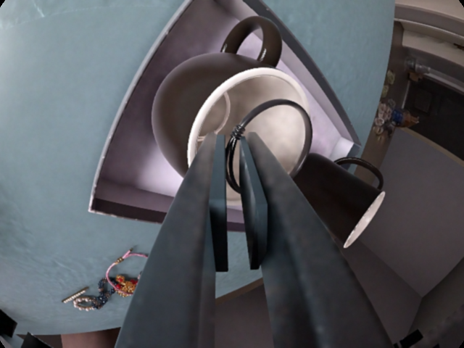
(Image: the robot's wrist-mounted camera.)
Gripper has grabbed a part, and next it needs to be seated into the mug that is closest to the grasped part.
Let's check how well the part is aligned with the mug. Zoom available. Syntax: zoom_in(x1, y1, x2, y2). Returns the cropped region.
zoom_in(110, 0, 350, 240)
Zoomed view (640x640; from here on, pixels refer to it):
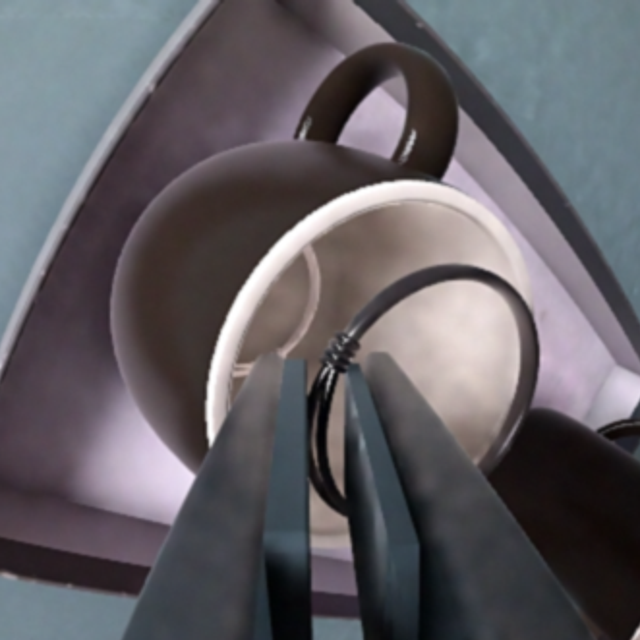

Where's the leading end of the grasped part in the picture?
[425, 403]

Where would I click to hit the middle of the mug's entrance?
[404, 387]

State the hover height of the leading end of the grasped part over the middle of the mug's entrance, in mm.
9.1 mm

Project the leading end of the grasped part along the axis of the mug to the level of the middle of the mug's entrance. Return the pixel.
[392, 381]

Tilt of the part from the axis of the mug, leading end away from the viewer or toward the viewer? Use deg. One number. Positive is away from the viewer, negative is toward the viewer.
1.0

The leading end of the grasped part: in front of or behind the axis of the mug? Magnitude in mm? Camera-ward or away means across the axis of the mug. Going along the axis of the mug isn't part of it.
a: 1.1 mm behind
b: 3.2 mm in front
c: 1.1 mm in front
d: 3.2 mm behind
b
